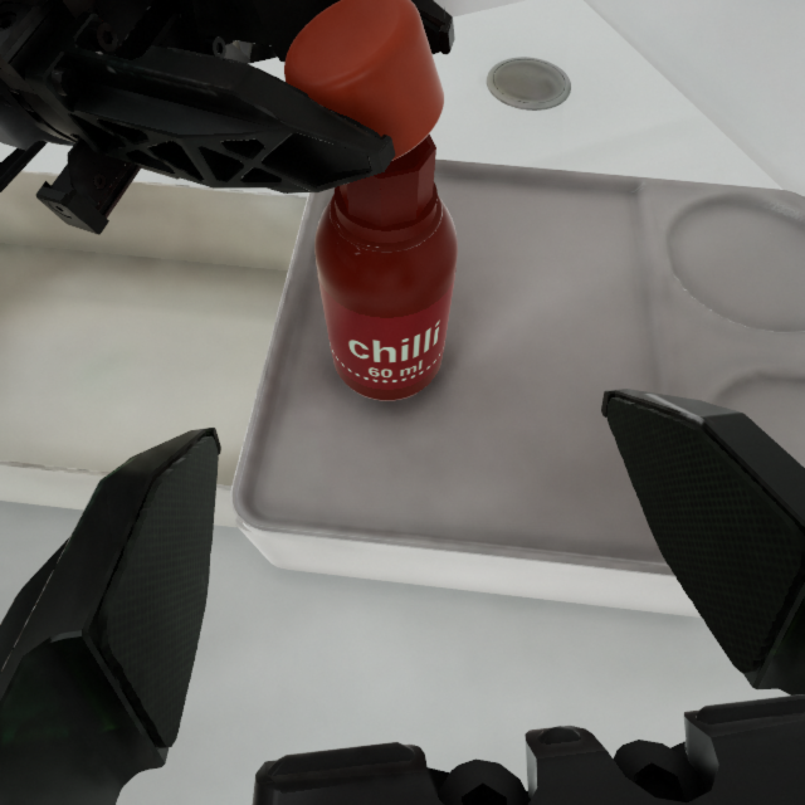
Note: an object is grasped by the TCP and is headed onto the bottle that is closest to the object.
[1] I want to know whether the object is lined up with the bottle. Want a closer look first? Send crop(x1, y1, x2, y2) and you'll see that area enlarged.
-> crop(230, 10, 480, 260)
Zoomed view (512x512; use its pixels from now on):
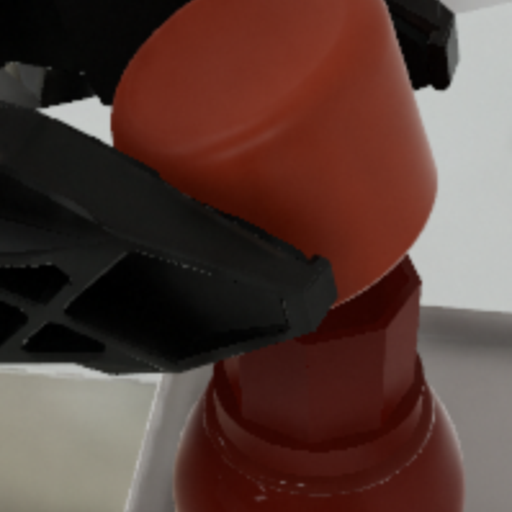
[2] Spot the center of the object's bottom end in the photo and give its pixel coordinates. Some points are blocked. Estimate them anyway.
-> (310, 223)
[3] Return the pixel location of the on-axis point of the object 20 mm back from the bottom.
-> (235, 52)
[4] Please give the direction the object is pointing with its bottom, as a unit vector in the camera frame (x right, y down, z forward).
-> [0.34, 0.41, 0.85]
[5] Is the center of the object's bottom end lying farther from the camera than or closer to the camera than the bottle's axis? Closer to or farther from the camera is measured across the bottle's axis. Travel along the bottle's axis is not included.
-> Closer
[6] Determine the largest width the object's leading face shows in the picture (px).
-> 273 px
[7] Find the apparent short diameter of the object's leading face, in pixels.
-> 163 px
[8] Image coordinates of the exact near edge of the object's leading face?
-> (312, 317)
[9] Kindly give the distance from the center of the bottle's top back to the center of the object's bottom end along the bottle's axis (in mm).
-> 7.7 mm
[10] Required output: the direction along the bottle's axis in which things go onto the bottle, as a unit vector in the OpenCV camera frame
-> [-0.02, 0.47, 0.88]
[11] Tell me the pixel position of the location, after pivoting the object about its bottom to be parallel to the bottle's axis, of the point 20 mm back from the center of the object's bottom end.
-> (307, 36)
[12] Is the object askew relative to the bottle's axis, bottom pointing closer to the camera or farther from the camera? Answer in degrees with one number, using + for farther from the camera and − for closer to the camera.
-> 1
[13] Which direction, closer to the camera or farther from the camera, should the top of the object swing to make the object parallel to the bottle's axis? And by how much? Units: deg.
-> Farther, 1°
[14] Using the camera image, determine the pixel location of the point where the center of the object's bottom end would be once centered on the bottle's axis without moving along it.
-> (318, 214)
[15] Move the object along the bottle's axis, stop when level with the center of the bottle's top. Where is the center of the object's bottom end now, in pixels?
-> (311, 282)
